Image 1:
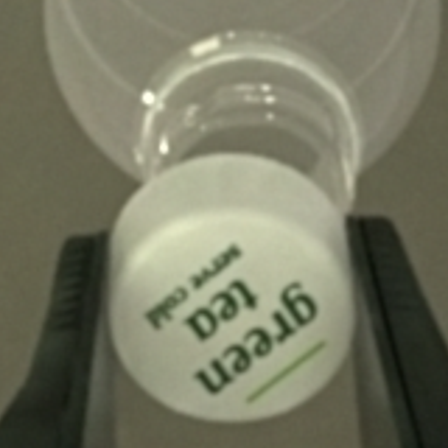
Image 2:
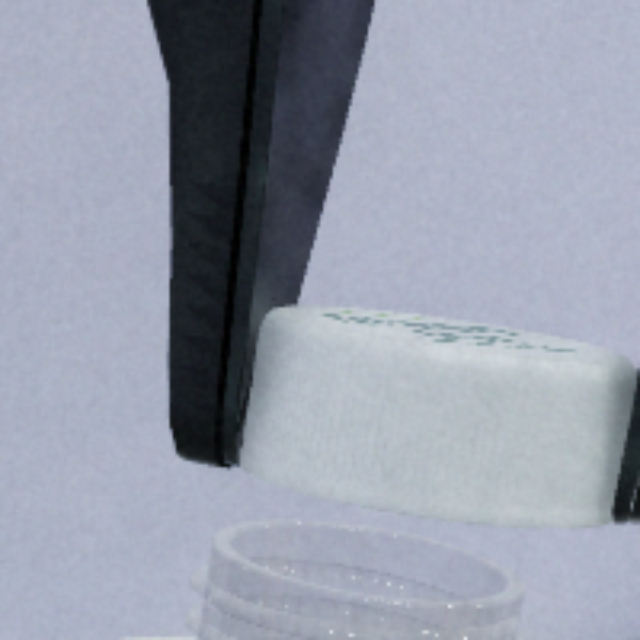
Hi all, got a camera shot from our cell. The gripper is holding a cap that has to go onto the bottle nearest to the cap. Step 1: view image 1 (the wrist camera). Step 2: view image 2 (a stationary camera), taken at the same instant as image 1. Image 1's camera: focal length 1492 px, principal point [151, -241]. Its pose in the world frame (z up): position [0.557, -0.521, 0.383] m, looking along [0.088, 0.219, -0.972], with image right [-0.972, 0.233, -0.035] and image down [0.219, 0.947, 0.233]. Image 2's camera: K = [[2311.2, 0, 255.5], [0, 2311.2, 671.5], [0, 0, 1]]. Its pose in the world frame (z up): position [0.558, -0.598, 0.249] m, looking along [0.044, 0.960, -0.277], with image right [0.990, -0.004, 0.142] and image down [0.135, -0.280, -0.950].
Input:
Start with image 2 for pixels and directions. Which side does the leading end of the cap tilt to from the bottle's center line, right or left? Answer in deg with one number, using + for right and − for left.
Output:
1
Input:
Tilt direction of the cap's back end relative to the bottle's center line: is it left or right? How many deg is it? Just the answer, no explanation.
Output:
left, 1 degree
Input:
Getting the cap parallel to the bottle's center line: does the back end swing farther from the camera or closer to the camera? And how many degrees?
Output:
closer, 3 degrees
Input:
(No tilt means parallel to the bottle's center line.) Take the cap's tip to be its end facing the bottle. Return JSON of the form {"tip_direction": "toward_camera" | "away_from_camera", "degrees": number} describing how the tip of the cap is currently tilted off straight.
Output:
{"tip_direction": "toward_camera", "degrees": 3}
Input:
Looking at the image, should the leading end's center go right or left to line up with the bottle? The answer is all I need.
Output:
left
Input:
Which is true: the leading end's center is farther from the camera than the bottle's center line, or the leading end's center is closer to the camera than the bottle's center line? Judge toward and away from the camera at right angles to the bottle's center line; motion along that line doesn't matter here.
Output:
farther
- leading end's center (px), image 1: [229, 259]
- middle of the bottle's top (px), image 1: [251, 201]
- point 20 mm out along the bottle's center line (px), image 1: [257, 290]
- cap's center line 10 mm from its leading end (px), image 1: [232, 309]
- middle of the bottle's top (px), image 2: [369, 559]
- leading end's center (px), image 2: [427, 488]
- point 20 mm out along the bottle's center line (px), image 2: [410, 305]
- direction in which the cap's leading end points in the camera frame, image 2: [-0.13, 0.96, 0.23]
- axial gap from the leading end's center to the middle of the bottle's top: 5.3 mm
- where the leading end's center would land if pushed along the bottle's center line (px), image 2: [416, 553]
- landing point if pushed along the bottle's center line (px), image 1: [228, 236]
